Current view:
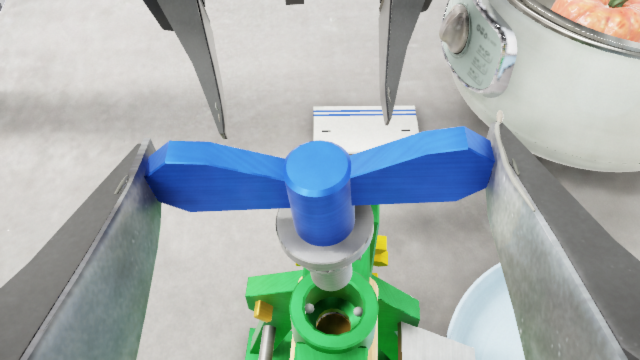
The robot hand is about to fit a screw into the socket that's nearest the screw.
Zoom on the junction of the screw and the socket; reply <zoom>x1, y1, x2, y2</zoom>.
<zoom>200, 90, 470, 360</zoom>
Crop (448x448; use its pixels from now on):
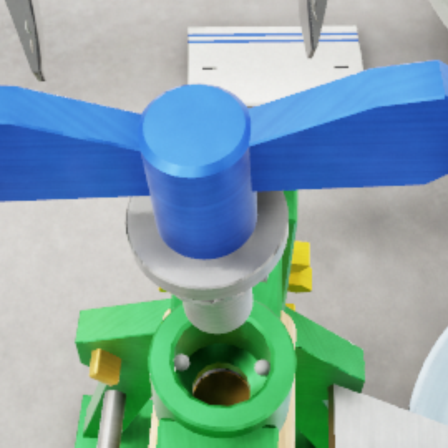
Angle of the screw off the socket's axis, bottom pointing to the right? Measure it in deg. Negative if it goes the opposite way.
3.9
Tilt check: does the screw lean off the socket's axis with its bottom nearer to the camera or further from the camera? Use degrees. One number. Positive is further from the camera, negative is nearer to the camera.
1.7
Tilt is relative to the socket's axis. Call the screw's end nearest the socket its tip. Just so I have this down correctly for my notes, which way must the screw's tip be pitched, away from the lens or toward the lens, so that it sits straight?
Toward
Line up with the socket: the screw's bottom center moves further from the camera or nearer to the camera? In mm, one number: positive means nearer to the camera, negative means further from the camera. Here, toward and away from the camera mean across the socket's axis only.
-3.5
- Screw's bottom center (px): [218, 305]
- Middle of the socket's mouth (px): [221, 357]
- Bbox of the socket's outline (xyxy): [172, 312, 271, 405]
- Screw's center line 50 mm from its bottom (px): [195, 135]
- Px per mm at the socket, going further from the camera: 4.6
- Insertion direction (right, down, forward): [0.01, 0.60, 0.80]
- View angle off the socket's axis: 24.0°
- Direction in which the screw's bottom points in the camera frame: [0.08, 0.58, 0.81]
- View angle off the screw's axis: 25.8°
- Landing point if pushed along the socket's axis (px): [217, 373]
